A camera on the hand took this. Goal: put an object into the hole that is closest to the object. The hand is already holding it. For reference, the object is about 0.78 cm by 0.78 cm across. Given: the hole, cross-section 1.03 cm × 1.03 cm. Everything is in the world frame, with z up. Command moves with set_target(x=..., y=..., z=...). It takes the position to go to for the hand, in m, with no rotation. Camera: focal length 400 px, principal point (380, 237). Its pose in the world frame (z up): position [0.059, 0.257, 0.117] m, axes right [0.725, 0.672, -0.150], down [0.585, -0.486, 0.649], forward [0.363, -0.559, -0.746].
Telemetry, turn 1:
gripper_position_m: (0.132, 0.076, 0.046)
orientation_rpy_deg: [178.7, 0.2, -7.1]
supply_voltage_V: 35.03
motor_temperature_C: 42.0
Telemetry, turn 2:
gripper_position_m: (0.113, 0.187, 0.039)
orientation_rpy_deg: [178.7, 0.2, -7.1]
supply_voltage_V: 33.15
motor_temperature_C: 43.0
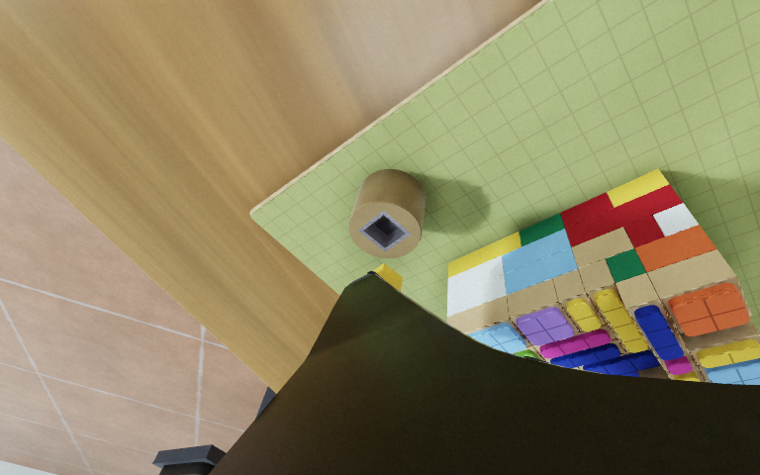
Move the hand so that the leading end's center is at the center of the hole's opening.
set_target(x=0.109, y=0.187, z=0.021)

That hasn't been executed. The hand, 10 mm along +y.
set_target(x=0.113, y=0.197, z=0.039)
